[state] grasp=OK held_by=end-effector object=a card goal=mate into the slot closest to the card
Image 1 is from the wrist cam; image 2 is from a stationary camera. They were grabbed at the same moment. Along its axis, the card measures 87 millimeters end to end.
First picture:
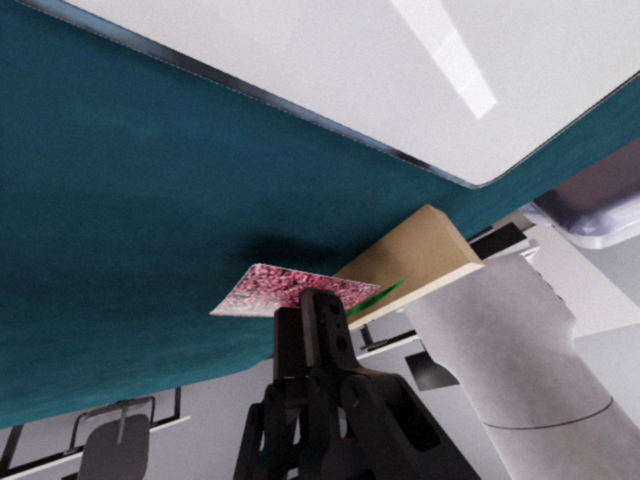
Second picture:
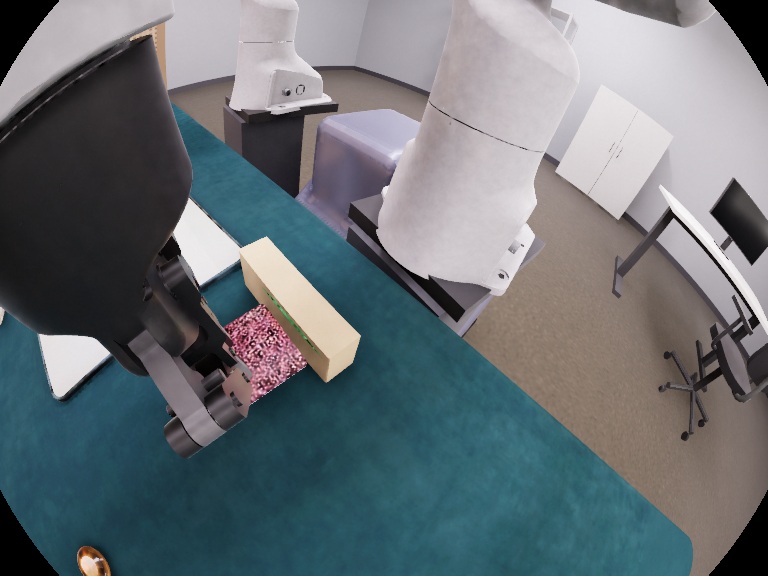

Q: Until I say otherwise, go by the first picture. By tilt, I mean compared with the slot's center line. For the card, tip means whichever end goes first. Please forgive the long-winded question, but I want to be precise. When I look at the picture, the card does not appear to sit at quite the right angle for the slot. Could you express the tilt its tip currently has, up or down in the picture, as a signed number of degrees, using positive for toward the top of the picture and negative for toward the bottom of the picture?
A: -6.4°
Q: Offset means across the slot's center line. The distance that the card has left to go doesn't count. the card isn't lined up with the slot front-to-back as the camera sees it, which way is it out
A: back, away from the camera
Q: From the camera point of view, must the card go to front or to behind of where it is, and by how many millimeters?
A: To front, 4.9 mm
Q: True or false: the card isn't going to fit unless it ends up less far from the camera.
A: True
